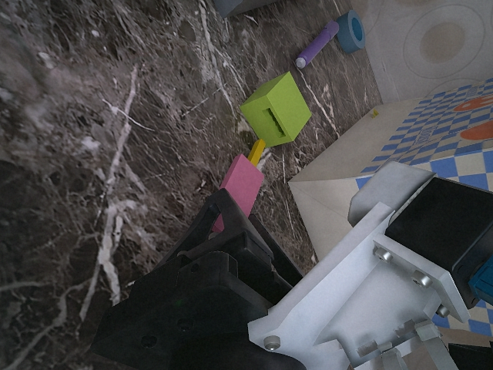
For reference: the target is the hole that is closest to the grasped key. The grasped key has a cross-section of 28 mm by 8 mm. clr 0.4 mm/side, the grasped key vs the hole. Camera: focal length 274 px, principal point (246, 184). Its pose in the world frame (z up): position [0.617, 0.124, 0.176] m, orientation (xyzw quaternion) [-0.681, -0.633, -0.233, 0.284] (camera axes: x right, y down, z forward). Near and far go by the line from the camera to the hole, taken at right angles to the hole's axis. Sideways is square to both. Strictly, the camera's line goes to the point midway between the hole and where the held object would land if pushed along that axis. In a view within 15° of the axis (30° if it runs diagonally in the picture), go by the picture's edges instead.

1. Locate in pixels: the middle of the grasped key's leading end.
(261, 140)
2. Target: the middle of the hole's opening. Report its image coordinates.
(274, 123)
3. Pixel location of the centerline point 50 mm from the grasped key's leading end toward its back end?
(242, 183)
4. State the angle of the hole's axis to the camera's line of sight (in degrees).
43.1 degrees
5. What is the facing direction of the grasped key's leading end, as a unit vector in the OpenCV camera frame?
[0.32, -0.75, 0.57]
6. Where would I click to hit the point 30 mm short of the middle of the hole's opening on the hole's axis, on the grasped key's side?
(257, 144)
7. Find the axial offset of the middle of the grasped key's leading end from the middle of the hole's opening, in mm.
12.2 mm
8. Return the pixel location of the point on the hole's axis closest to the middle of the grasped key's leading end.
(267, 131)
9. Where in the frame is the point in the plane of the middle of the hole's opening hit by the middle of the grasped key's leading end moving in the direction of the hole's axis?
(267, 133)
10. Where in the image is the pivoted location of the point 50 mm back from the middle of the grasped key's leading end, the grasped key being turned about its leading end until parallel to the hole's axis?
(230, 178)
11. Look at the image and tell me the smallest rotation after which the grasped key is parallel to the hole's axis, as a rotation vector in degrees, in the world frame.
[6, 5, -9]
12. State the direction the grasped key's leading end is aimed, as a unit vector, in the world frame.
[-0.74, 0.66, -0.13]
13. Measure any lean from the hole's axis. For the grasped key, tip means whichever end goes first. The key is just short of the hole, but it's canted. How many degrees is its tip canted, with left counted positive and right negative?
+11.0°
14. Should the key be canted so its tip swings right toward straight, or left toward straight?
Right
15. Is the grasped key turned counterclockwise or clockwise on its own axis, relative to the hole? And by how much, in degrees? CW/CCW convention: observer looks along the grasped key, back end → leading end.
Counterclockwise, 5.8 degrees
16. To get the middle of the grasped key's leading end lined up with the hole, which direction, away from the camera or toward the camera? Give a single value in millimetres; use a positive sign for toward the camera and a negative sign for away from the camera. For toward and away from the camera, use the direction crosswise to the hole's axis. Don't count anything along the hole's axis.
+13.5
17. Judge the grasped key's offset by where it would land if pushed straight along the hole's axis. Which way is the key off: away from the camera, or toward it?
away
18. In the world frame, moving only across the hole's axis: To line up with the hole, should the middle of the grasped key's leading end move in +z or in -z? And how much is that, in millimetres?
+z, 11.8 mm
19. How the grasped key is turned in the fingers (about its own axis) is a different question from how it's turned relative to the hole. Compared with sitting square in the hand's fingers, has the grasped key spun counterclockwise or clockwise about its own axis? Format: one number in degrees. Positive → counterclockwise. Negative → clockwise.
+6.3
